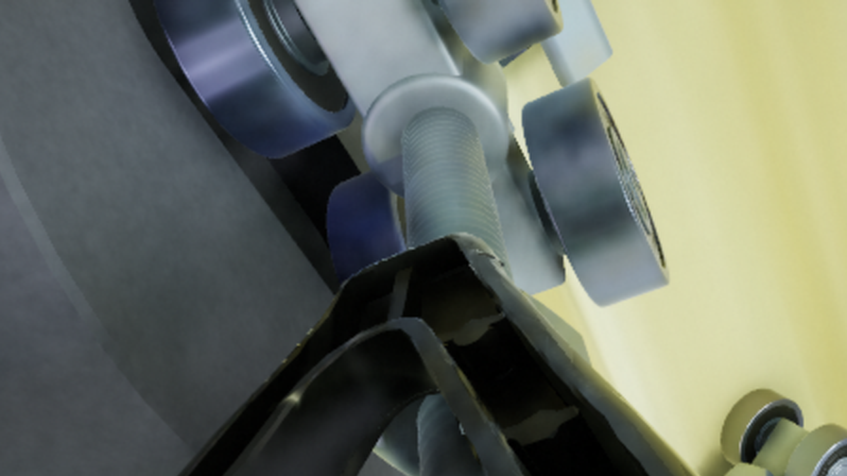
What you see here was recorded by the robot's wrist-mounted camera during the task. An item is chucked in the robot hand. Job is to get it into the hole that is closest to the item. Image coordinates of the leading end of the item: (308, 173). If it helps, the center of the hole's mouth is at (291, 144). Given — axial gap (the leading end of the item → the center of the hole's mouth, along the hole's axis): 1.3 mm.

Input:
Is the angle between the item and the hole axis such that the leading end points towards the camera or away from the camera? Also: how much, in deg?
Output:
1° towards
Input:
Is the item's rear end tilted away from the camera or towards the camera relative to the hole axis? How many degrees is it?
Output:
1° away
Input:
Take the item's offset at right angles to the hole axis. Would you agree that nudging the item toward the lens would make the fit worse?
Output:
Yes
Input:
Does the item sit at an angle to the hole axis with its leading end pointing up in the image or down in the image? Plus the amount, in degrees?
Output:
1° up
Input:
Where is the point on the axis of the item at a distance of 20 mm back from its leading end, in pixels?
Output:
(418, 124)
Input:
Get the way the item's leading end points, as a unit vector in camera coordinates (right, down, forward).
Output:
[-0.89, 0.34, 0.29]
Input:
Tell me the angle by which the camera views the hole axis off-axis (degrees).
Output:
66
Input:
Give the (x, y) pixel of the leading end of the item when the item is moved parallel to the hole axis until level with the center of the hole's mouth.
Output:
(301, 176)
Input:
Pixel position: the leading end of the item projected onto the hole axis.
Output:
(297, 141)
